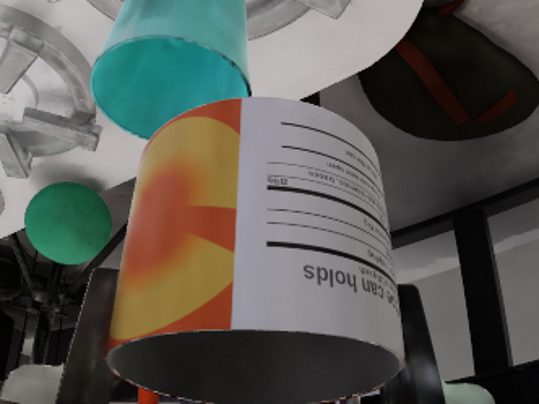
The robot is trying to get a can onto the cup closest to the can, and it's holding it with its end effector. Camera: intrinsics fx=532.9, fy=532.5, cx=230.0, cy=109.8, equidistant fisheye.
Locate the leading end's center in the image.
(259, 179)
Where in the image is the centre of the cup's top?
(169, 97)
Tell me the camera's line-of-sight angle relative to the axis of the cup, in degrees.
50°
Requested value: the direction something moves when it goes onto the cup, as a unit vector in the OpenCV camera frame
[0.06, -0.77, 0.64]
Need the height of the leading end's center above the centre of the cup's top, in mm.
23.7 mm
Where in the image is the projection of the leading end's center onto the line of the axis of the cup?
(157, 164)
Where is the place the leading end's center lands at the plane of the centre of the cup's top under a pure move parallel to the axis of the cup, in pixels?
(261, 111)
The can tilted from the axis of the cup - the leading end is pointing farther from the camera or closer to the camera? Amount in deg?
Farther, 4°
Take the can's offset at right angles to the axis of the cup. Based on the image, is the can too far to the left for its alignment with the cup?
No
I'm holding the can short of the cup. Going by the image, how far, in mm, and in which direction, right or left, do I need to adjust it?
27.6 mm, left
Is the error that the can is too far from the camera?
Yes
